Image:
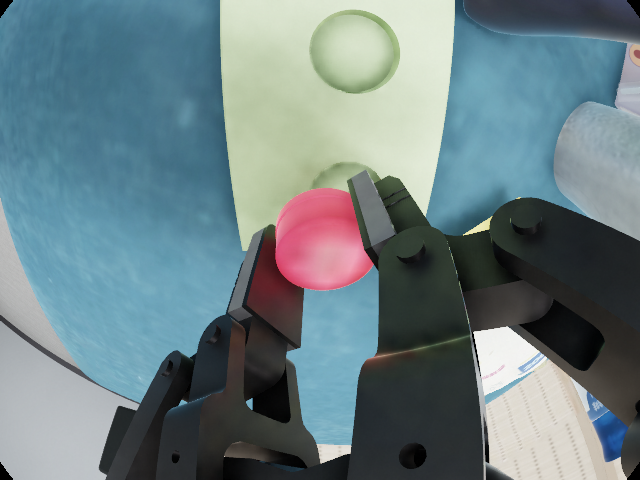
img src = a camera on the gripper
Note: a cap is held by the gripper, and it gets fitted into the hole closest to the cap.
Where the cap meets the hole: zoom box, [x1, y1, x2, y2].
[200, 70, 430, 300]
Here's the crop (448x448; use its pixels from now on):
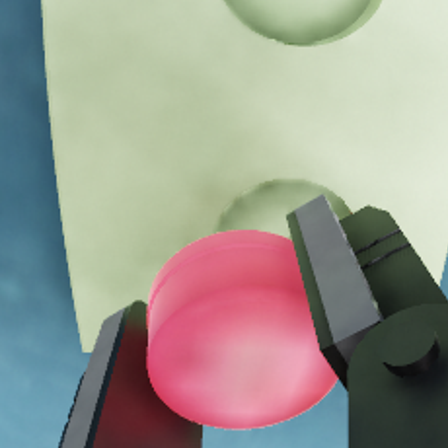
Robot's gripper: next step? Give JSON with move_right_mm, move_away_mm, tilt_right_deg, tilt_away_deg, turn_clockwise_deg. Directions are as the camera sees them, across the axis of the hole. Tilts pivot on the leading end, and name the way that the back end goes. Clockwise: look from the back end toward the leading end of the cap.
{"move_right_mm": 10.1, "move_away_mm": 3.7, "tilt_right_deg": -3, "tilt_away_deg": -8, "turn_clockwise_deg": 0}
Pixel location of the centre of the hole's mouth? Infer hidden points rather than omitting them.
(286, 250)
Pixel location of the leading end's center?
(239, 307)
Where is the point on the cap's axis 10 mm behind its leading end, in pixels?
(245, 348)
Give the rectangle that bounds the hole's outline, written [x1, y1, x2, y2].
[211, 178, 360, 313]
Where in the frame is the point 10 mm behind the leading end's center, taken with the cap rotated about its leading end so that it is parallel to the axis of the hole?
(240, 342)
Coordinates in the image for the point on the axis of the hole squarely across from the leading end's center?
(301, 317)
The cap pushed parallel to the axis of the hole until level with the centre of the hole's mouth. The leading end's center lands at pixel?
(237, 240)
